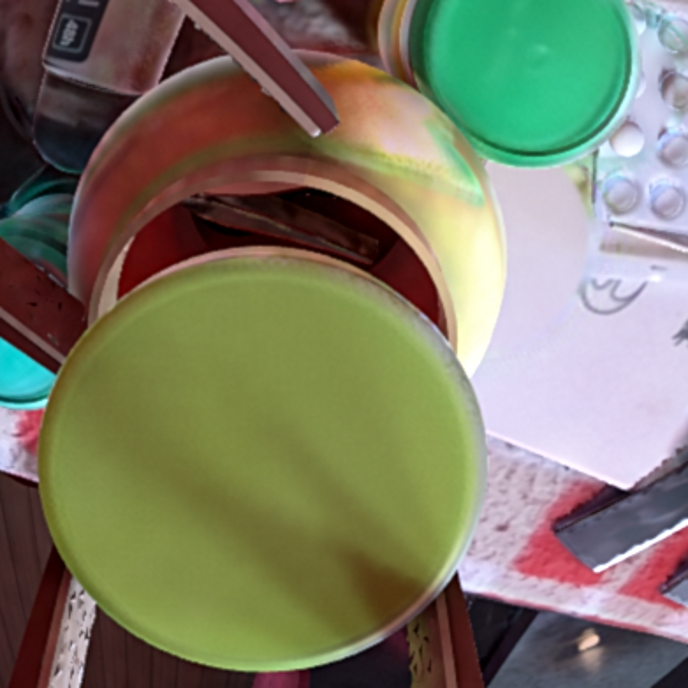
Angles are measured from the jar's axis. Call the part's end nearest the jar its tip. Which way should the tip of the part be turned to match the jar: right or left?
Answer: Right
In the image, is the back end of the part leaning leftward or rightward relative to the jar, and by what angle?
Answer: Rightward, 3°
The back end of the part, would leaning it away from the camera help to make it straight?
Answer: Yes
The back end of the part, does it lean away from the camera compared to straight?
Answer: No
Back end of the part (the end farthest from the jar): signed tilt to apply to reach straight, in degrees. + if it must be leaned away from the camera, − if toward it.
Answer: 17°
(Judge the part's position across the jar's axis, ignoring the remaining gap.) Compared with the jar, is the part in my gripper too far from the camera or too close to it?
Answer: It's too far from the camera.
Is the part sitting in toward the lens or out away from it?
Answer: out
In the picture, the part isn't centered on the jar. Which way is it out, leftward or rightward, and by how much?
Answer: Rightward, 1.9 mm
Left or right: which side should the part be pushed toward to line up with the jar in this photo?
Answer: left
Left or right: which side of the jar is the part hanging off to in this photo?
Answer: right
